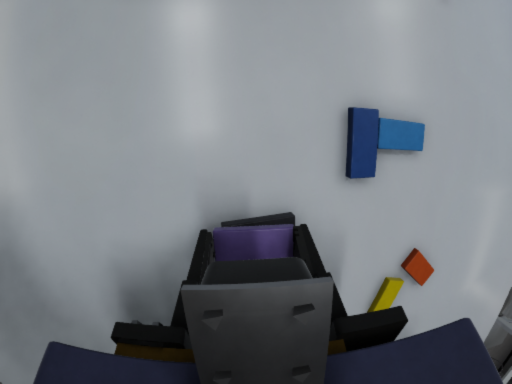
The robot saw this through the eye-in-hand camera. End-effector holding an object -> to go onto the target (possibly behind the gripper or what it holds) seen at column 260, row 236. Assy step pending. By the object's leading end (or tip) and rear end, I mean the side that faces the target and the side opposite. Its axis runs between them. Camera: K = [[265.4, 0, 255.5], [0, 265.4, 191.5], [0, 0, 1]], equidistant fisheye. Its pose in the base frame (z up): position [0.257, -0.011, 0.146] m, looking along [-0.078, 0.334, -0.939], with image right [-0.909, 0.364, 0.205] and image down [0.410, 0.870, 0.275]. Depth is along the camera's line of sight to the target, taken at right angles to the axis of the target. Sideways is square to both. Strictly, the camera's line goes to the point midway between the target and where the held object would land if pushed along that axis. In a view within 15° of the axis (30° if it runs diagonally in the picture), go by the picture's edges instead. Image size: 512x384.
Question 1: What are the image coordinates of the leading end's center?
(254,242)
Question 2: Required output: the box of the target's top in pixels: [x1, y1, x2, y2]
[220, 214, 296, 257]
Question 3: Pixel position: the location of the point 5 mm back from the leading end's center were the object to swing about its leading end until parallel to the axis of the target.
(256,246)
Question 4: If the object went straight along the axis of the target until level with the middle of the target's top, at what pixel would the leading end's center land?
(251,236)
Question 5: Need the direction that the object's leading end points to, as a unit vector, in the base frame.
[-0.13, 0.15, -0.98]
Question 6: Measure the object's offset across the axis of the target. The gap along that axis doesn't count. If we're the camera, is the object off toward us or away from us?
toward us
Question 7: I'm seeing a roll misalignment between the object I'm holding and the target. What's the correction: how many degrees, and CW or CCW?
3° CCW
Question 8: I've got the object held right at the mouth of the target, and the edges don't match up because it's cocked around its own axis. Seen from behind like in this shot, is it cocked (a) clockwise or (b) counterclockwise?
a
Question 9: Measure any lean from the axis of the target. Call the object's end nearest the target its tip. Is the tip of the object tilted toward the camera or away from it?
away
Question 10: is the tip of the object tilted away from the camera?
yes
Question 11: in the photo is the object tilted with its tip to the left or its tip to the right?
right
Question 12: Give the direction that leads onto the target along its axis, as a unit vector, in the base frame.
[0.00, 0.00, -1.00]
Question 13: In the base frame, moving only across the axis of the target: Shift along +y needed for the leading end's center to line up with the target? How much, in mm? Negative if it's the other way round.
2.0
